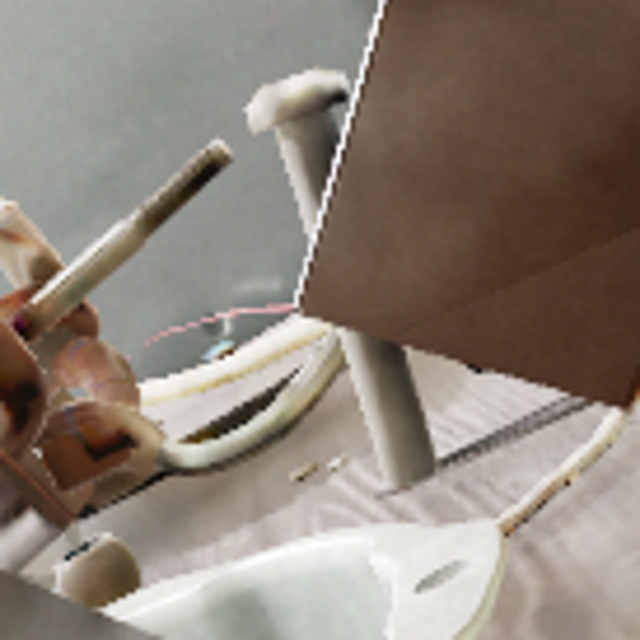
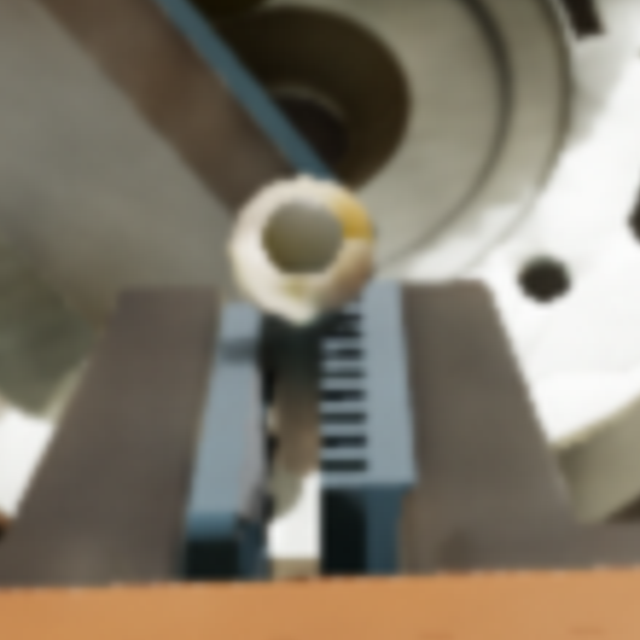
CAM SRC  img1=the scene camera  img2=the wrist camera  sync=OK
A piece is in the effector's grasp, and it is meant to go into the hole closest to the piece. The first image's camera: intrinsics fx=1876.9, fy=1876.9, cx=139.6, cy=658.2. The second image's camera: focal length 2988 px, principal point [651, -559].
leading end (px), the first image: [414, 479]
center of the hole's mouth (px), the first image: [441, 576]
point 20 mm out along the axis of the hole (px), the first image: [306, 343]
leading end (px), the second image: [307, 444]
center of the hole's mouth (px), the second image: [264, 487]
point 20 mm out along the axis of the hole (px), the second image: [257, 293]
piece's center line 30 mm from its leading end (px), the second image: [302, 238]
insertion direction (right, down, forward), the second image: [-0.06, 0.77, 0.64]
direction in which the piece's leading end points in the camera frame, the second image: [-0.08, 0.61, 0.79]
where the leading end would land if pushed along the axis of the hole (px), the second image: [308, 507]
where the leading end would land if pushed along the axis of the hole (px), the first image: [459, 556]

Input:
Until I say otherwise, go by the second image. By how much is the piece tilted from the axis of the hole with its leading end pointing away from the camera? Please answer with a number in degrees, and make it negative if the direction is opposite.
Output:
12

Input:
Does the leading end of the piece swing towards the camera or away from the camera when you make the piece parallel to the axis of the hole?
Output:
towards

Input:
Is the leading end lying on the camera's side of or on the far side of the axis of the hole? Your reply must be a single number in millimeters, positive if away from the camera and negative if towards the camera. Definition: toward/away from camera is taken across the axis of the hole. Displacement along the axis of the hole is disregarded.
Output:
-1.6

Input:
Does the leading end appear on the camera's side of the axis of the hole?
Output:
yes

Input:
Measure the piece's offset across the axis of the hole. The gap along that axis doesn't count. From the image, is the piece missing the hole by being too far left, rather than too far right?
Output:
No

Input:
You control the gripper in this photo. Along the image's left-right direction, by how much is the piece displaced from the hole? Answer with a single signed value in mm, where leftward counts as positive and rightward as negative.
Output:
-2.6 mm

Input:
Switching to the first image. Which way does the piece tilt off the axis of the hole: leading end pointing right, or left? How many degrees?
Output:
left, 12°

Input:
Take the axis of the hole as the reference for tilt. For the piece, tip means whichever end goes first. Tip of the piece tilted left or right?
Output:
Left
